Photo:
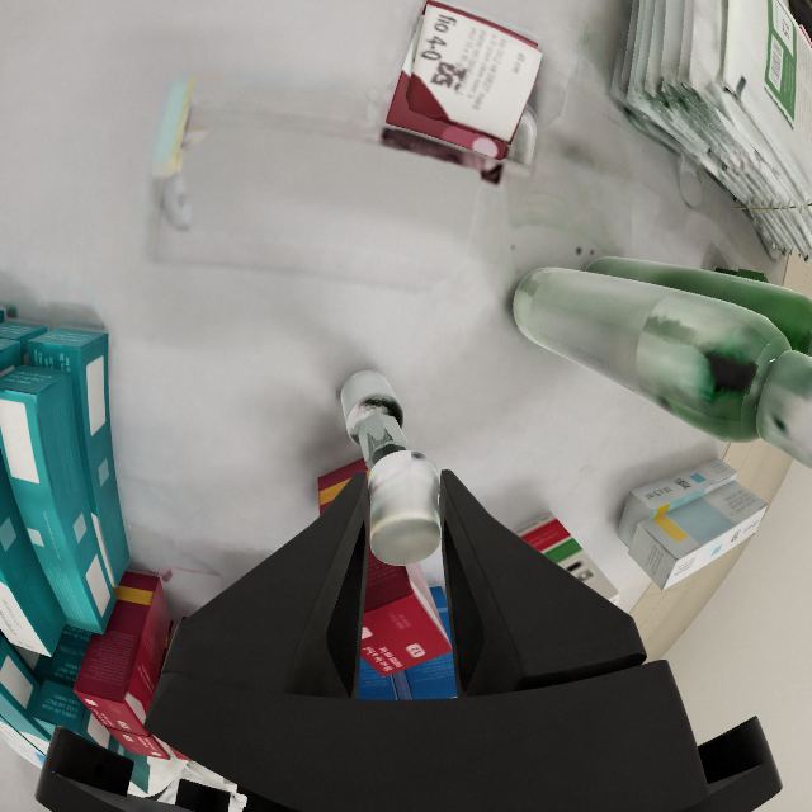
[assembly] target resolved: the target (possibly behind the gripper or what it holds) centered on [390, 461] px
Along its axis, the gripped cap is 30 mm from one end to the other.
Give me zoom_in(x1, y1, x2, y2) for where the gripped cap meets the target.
zoom_in(350, 390, 530, 570)
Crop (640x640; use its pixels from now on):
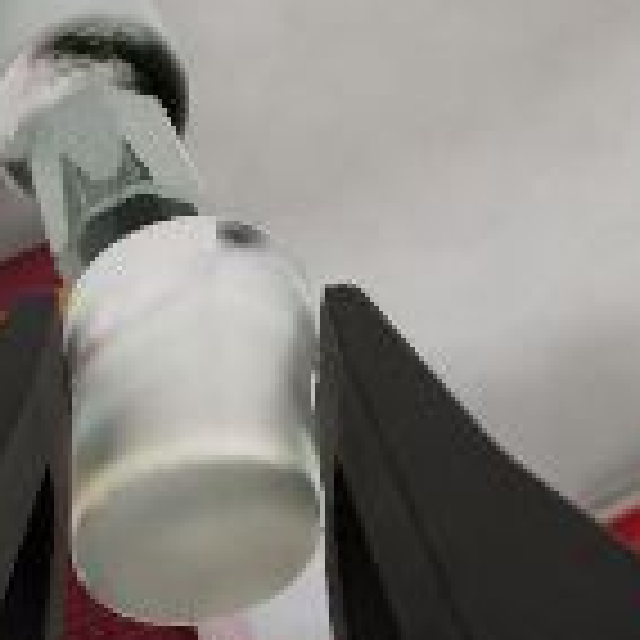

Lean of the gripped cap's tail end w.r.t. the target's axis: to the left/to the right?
Left

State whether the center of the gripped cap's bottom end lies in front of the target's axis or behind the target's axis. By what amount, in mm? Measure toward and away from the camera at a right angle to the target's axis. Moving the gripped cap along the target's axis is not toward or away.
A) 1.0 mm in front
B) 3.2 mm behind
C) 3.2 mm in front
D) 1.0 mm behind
C

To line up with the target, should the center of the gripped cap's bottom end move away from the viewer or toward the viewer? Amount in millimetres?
Away, 3.2 mm
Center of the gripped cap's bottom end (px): [187, 314]
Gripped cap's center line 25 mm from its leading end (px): [194, 504]
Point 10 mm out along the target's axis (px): [163, 309]
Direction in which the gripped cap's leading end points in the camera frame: [-0.03, -0.40, 0.92]
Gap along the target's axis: 16.8 mm
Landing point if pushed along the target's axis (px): [150, 223]
